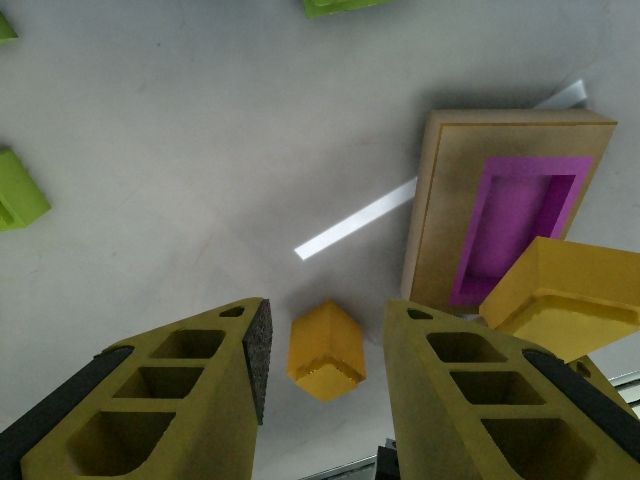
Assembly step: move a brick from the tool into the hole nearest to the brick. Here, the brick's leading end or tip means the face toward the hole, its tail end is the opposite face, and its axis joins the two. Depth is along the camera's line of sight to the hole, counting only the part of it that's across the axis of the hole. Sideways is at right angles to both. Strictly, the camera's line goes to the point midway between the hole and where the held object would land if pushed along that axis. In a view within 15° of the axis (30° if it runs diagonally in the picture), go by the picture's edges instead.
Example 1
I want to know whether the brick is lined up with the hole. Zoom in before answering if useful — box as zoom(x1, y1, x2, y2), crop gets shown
zoom(290, 10, 640, 360)
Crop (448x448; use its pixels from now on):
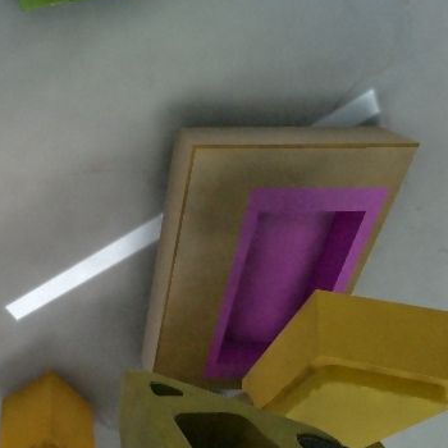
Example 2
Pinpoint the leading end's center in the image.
(326, 353)
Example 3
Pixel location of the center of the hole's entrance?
(282, 296)
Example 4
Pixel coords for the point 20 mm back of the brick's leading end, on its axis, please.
(330, 415)
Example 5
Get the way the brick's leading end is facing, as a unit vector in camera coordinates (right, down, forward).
[0.27, -0.83, 0.49]
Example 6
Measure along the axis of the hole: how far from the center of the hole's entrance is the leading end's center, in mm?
30.9 mm
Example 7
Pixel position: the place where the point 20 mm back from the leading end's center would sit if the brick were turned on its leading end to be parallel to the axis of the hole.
(365, 402)
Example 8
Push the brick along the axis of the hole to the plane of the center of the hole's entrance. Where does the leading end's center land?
(283, 296)
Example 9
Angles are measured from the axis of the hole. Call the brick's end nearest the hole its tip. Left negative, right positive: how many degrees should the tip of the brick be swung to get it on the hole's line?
-28°
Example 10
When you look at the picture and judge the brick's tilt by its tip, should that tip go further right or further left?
The tip should go further left.
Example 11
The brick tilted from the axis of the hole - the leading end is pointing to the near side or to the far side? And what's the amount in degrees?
near side, 8°
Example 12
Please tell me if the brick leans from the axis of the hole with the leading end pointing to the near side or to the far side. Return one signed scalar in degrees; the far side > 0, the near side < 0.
-8
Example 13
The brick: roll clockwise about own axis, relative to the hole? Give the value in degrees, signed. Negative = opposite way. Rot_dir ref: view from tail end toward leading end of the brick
-1
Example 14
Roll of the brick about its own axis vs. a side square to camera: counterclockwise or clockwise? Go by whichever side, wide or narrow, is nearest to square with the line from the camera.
clockwise
